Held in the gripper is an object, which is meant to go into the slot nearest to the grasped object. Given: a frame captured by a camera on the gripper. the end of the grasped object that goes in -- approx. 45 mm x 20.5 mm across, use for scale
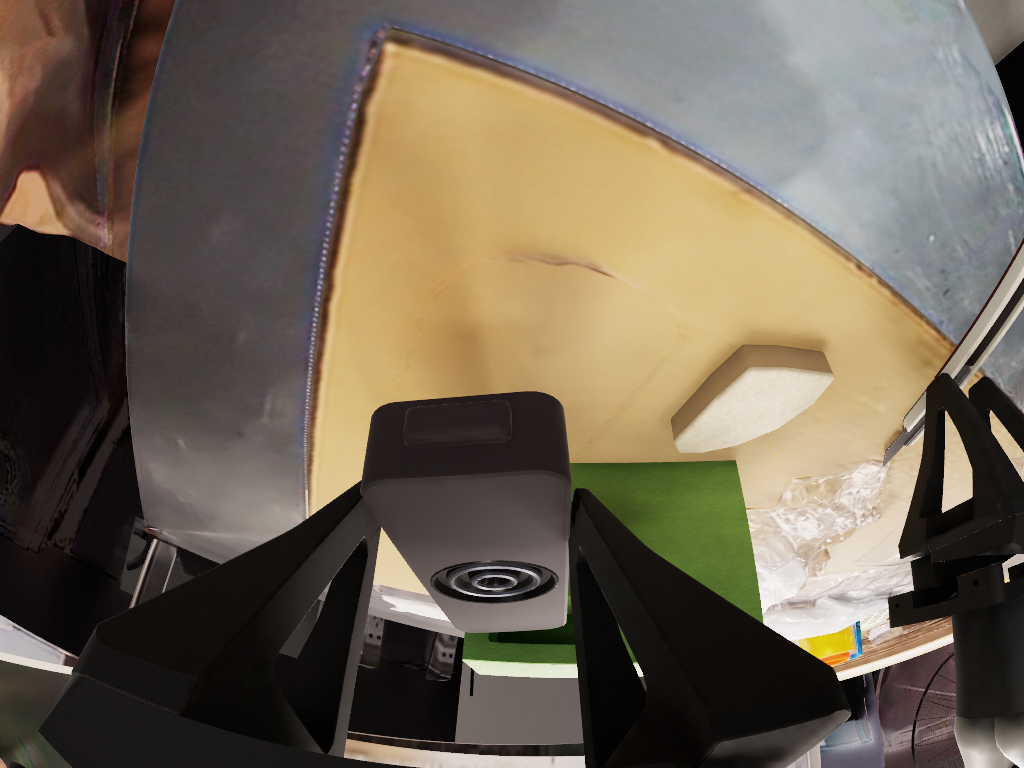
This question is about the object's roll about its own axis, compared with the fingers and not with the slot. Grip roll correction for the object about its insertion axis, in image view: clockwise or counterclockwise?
clockwise
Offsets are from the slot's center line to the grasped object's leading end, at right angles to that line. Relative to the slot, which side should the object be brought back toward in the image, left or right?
Right
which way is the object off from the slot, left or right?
left
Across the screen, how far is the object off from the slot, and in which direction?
13.4 mm to the left
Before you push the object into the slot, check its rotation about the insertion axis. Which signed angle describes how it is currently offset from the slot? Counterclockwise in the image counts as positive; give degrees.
+5.6°
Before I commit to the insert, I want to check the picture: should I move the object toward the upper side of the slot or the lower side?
Move it toward the lower side in the picture.
